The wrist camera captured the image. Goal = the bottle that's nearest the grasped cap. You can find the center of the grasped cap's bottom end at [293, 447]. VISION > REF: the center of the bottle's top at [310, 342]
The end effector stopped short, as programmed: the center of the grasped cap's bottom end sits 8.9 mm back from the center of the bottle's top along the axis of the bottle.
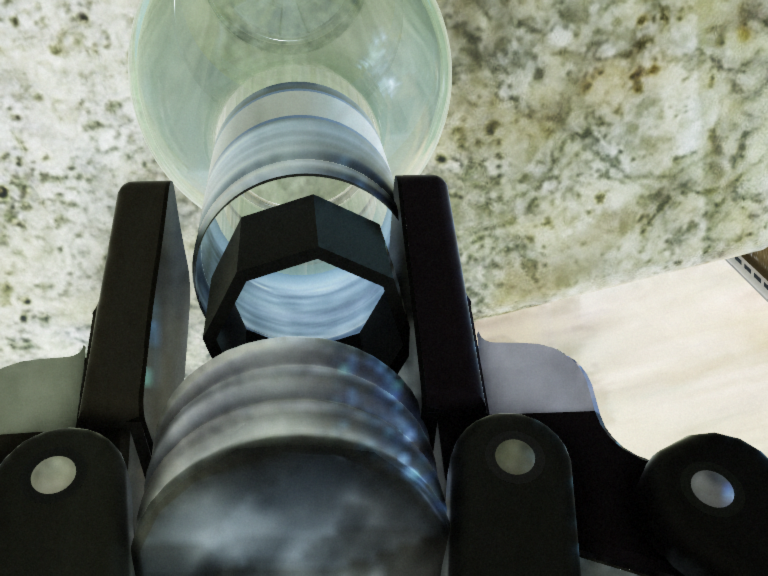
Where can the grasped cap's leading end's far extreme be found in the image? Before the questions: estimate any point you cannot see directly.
[298, 547]
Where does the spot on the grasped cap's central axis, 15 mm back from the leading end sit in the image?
[295, 548]
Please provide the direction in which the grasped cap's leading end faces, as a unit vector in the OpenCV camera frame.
[-0.11, -0.47, 0.88]
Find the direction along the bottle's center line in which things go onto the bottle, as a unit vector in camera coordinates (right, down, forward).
[-0.11, -0.48, 0.87]
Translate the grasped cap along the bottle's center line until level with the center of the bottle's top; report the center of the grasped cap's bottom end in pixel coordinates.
[292, 399]
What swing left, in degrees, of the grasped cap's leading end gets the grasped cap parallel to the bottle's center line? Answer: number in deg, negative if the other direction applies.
0
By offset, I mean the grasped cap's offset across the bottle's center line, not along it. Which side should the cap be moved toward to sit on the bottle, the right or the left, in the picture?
right
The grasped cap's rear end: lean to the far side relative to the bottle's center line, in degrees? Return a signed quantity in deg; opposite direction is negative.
-1
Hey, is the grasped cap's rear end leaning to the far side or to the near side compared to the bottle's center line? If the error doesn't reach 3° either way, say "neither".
neither
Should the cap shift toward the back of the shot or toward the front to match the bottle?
Toward the front
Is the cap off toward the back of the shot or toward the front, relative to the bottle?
Toward the back
